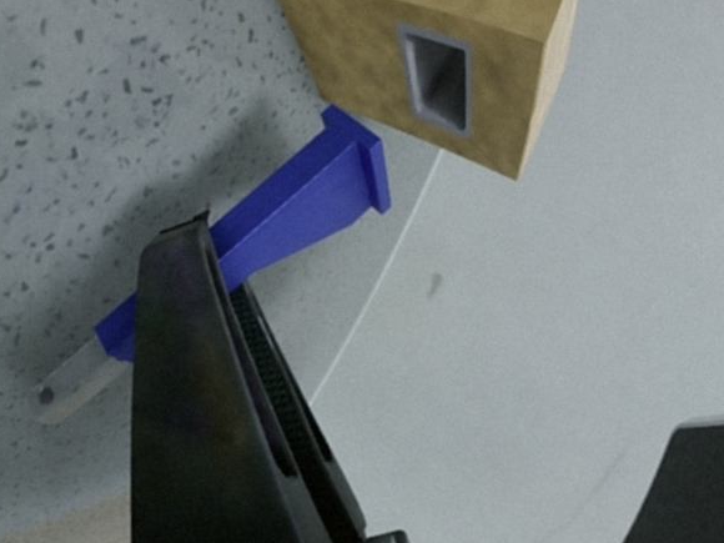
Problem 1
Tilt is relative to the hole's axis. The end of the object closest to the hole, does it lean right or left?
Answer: It leans right.
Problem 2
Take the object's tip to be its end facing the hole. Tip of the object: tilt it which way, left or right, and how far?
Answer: 13.2° to the left
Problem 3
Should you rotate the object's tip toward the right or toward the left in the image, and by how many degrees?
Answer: Toward the left, 13.2°
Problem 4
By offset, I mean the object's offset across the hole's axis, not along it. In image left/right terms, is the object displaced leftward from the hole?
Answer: Yes
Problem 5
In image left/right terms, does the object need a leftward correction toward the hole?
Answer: No
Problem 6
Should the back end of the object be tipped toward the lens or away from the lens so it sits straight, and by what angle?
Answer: Toward the lens, 2.2°
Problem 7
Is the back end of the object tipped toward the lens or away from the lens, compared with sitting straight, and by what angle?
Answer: Away from the lens, 2.2°
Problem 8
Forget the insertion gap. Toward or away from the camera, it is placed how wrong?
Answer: Too far away from the camera
